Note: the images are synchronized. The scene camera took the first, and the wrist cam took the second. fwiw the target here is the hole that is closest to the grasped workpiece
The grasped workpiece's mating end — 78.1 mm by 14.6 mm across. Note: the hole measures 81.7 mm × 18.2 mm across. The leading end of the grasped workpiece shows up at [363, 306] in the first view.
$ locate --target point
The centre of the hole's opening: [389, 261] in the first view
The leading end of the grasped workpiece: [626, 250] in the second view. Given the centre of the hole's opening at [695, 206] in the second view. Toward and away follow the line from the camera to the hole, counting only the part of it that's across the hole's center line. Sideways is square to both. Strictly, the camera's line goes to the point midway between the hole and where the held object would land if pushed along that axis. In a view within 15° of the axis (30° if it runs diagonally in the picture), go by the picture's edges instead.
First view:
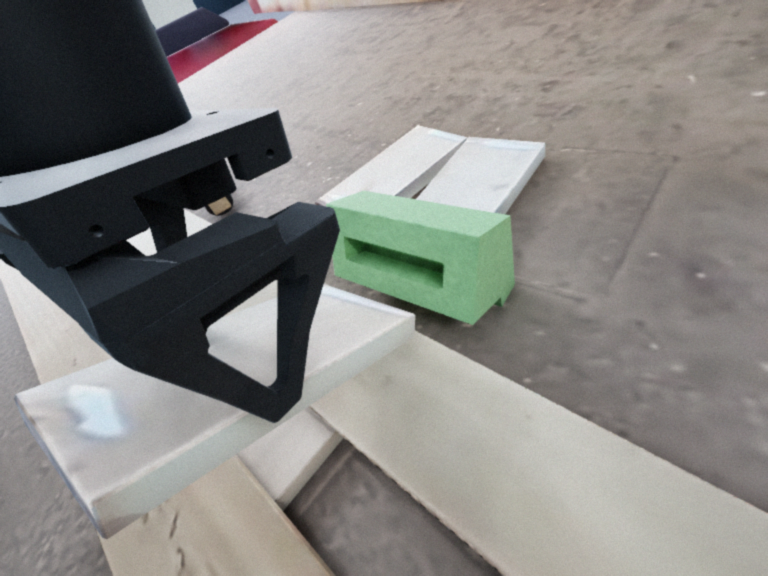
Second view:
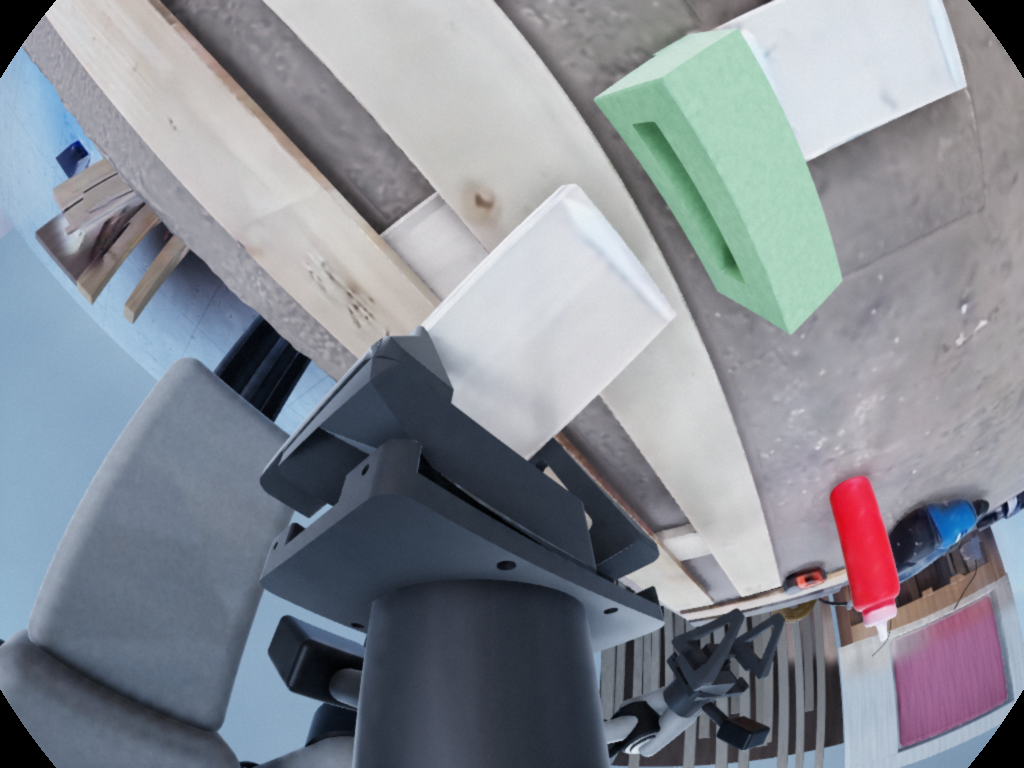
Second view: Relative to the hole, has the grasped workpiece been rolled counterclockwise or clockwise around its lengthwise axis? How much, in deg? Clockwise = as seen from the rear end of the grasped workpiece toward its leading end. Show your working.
Across its leading end, its midline runs from [572, 182] to [669, 310]
Matched to the hole, that would run from [573, 182] to [668, 310]
So it's rolled about 2° counterclockwise
=> 2° counterclockwise

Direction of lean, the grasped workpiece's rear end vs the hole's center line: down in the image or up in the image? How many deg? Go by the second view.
4° down

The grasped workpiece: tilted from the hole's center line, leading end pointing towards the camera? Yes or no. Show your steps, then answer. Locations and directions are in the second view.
If it were straight, the grasped workpiece would be seen about 78° from end-on
It's seen about 72° from end-on
Its rear end leans 78 - 72 = 6° towards the camera, so its leading end points away from the camera
=> No

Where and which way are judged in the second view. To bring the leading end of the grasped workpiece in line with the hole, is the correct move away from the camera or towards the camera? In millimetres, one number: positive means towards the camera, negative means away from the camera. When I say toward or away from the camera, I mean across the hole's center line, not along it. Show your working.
The second view: leading end at [626, 250], hole at [695, 206]
The first view: leading end at [363, 306], hole at [389, 261]
Let g be the gap along the axis, d the offset away from the second view's camera, and s the offset downward in the second view
s ≈ -4.6 mm
In the second view it looks 36.2 mm out along the axis: 0.92 g + 0.4 d + 0.01 s = 36.2
In the first view it looks 16.3 mm across the axis (down is positive): 0.99 d + 0.17 s = 16.3
Solving: g = 31.9 mm, d = 17.3 mm
=> 17.3
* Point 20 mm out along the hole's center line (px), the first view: [369, 272]
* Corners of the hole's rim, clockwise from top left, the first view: [343, 236], [443, 263], [442, 290], [345, 259]
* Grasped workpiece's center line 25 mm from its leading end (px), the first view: [334, 321]
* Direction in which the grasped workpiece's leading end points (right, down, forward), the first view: [0.62, -0.29, 0.73]
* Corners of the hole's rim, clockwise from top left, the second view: [631, 124], [654, 121], [746, 284], [722, 272]
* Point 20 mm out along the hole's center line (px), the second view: [662, 235]
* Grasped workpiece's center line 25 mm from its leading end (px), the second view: [588, 289]
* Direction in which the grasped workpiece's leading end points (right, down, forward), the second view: [0.70, -0.71, -0.11]
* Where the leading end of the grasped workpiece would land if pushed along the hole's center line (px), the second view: [677, 207]
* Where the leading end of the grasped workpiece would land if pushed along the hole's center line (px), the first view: [394, 286]
